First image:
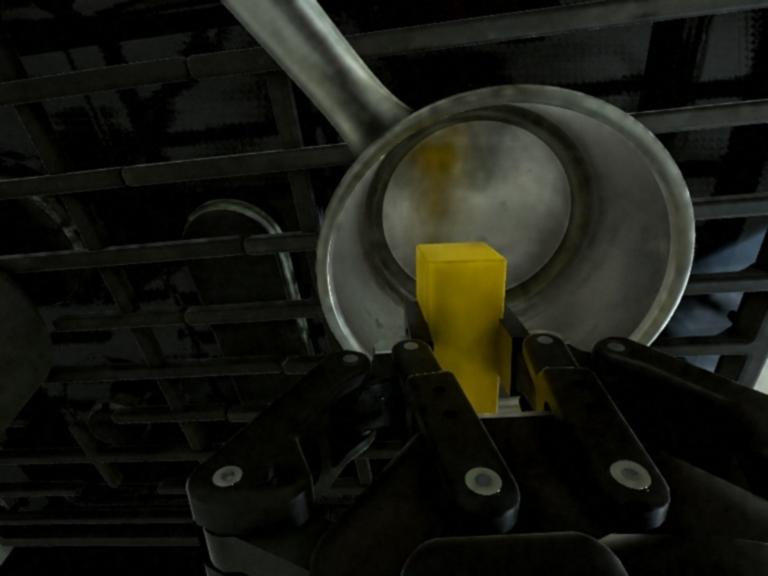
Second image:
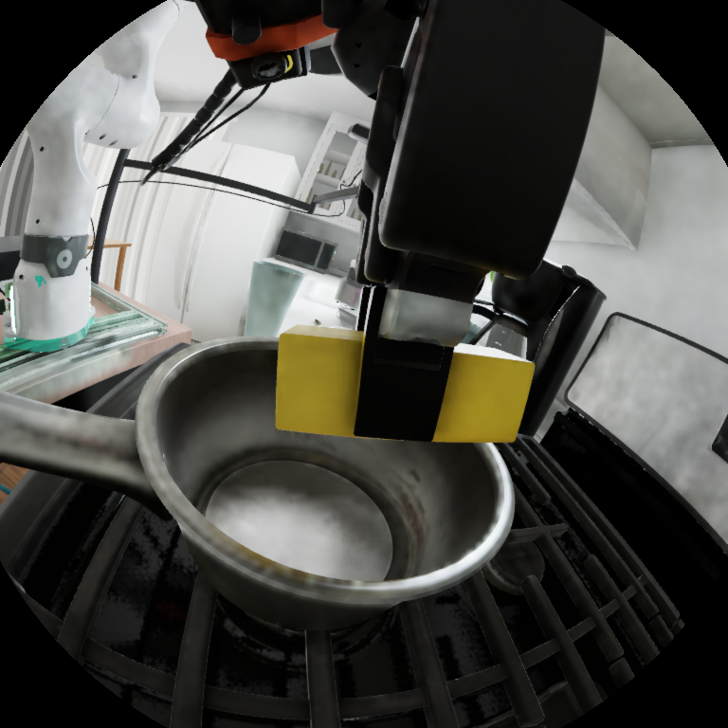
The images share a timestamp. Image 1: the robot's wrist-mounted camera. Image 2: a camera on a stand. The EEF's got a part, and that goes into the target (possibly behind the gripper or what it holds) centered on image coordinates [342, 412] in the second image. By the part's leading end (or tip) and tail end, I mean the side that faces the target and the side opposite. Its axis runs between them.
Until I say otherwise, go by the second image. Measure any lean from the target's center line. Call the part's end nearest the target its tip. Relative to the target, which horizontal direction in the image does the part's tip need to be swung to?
Left
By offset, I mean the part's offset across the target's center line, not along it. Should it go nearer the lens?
No
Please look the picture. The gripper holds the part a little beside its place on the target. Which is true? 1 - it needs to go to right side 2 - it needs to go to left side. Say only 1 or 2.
2
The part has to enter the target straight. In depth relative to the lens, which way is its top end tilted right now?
Away from the lens
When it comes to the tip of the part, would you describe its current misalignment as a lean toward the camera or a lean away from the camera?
Toward
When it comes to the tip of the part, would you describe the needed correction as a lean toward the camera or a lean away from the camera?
Away
